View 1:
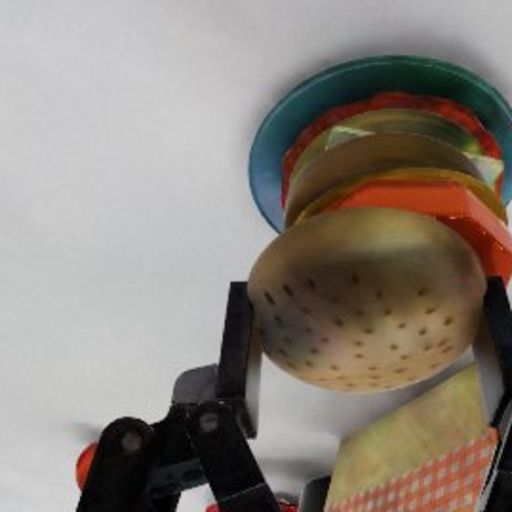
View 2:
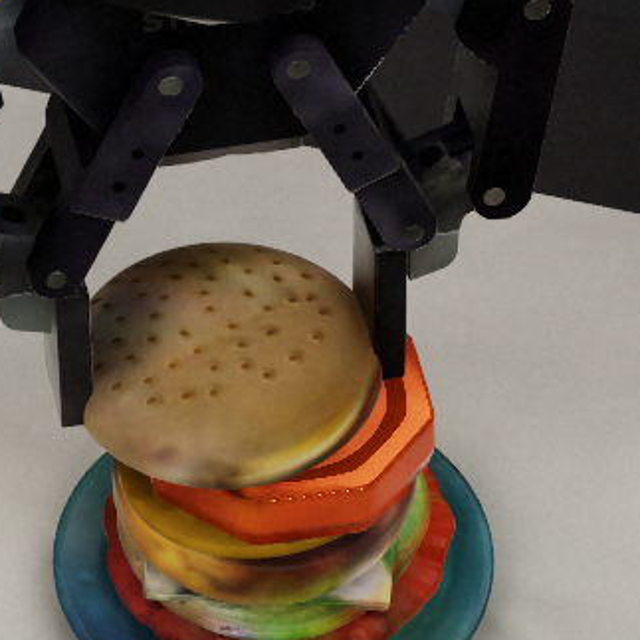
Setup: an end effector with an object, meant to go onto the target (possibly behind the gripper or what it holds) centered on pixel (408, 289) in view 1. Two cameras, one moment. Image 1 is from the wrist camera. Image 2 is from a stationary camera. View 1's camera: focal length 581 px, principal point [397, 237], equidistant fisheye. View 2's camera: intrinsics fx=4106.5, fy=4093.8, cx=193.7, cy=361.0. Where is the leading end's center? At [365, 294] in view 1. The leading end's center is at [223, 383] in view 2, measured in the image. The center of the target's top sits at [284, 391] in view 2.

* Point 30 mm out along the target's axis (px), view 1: [419, 378]
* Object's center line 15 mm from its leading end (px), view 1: [367, 336]
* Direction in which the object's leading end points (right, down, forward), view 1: [-0.09, -0.69, 0.72]
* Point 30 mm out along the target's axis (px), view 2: [286, 294]
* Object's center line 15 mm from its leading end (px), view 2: [222, 331]
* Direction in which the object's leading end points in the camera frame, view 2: [0.02, 0.74, 0.67]
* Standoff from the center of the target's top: 3.0 mm
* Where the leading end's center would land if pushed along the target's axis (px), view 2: [223, 392]
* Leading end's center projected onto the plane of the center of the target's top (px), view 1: [364, 286]
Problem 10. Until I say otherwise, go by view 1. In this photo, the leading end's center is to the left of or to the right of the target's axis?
Left
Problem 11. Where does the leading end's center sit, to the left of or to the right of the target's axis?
Left
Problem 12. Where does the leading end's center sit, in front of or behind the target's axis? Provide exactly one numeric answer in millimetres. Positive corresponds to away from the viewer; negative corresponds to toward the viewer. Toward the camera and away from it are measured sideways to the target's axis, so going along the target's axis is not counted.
-3.6
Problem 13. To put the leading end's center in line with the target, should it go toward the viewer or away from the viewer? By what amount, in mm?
3.6 mm away
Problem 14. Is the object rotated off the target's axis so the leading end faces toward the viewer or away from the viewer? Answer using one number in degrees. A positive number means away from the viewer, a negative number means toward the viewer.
4
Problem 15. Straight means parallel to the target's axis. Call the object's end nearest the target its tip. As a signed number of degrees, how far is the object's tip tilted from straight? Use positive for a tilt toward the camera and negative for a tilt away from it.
-4°
